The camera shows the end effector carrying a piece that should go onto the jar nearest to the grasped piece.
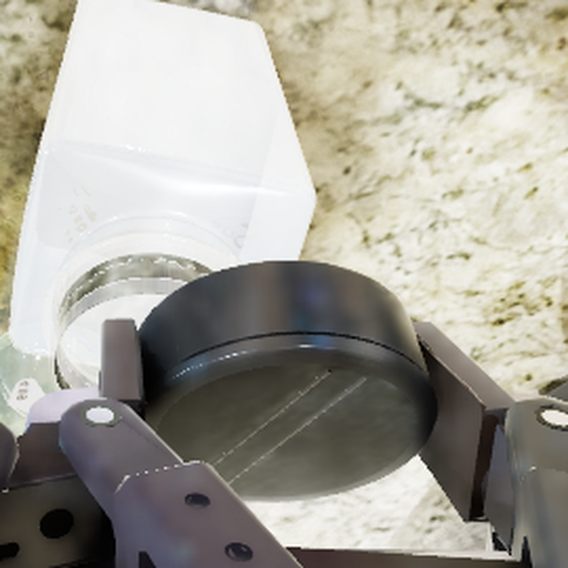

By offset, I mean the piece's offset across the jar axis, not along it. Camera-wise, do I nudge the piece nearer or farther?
farther

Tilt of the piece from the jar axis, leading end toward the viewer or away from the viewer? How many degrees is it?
12 degrees toward

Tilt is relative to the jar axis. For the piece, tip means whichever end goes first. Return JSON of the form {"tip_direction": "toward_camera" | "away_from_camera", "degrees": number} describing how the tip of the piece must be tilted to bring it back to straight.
{"tip_direction": "away_from_camera", "degrees": 12}

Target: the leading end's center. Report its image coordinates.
(268, 349)

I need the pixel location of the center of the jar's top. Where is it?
(151, 370)

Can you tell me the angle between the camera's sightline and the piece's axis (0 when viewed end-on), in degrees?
55

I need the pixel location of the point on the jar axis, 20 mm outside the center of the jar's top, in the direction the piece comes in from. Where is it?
(150, 437)

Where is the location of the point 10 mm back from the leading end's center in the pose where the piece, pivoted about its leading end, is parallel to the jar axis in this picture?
(275, 385)

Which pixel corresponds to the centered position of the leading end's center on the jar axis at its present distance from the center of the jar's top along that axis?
(150, 425)
